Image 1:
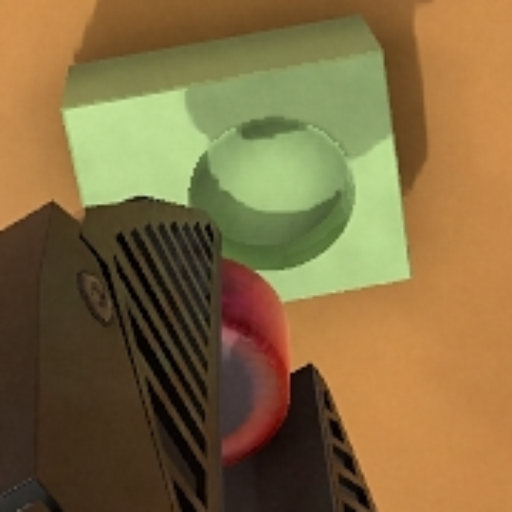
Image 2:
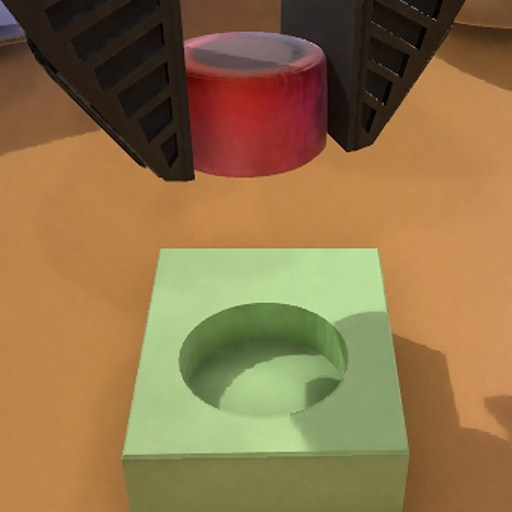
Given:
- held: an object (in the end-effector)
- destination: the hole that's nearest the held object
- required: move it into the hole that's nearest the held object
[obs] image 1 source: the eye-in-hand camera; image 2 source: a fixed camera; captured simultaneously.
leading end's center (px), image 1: (201, 326)
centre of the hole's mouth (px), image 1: (272, 195)
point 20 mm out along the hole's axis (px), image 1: (286, 255)
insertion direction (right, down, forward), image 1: [-0.08, -0.27, 0.96]
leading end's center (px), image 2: (248, 148)
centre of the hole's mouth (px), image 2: (264, 355)
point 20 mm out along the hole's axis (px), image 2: (261, 258)
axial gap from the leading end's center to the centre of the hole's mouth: 31 mm
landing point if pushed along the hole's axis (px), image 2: (253, 303)
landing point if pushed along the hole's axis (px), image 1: (193, 221)

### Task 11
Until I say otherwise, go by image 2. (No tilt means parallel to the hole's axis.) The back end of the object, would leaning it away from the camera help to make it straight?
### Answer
No

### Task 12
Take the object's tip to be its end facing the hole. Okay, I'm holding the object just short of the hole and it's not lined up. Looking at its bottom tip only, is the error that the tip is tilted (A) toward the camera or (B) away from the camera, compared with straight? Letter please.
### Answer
A

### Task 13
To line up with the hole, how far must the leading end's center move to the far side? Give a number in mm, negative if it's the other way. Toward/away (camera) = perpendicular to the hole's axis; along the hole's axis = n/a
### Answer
-14

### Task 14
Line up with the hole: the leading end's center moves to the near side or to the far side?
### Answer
near side

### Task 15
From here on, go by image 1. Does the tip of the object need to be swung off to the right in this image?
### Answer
No.

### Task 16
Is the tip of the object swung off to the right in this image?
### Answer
Yes.
